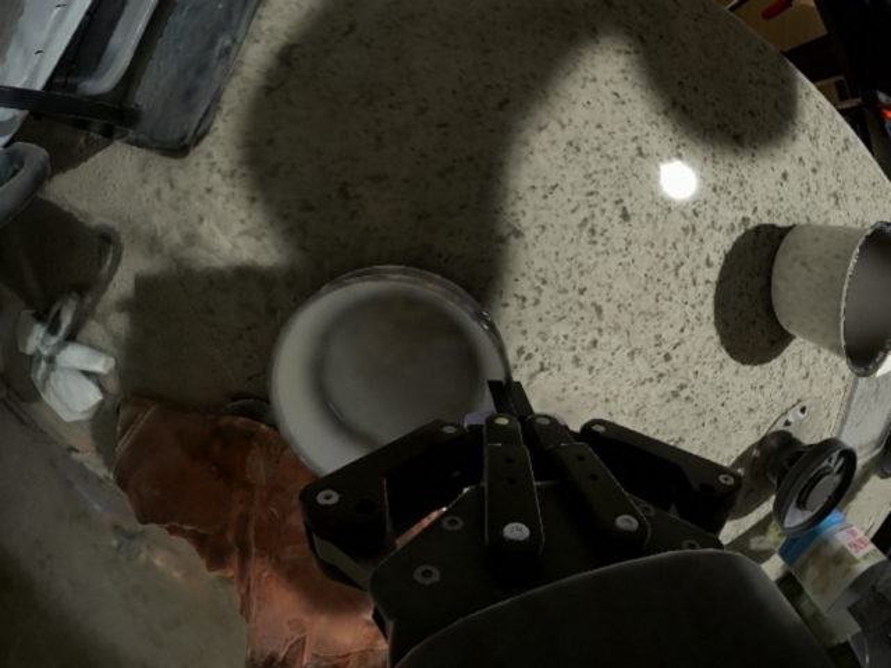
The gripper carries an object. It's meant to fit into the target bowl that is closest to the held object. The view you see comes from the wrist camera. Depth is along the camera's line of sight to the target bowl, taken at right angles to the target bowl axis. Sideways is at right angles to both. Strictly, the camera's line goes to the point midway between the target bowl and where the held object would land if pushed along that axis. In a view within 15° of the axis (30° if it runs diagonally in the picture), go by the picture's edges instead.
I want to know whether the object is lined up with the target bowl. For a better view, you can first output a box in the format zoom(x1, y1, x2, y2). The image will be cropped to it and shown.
zoom(240, 170, 630, 560)
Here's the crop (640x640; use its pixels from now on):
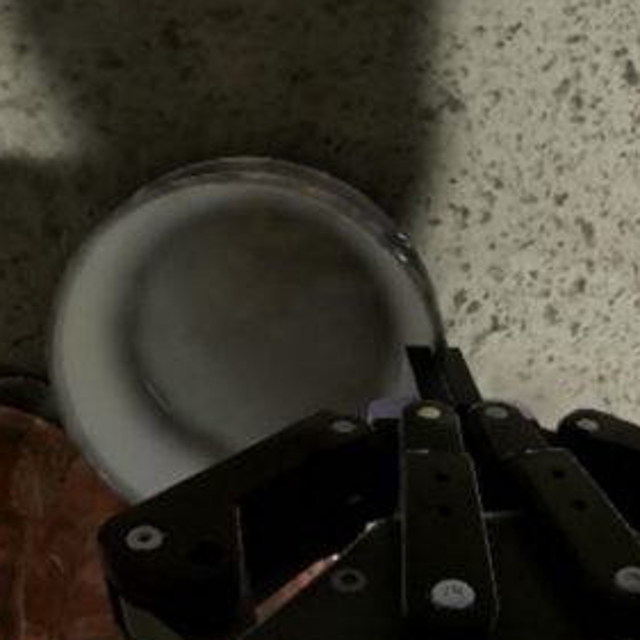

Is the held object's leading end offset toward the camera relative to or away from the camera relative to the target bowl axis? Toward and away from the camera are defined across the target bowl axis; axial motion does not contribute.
Toward

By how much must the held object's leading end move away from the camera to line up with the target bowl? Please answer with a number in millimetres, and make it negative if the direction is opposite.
12.7

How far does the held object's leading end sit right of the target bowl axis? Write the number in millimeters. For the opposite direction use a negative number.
0.9

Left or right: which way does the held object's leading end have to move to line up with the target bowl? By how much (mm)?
Left, 0.9 mm

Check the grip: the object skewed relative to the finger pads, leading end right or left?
Right
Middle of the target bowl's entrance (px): [249, 353]
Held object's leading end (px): [260, 332]
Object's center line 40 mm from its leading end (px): [239, 383]
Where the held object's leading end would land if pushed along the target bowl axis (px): [264, 323]
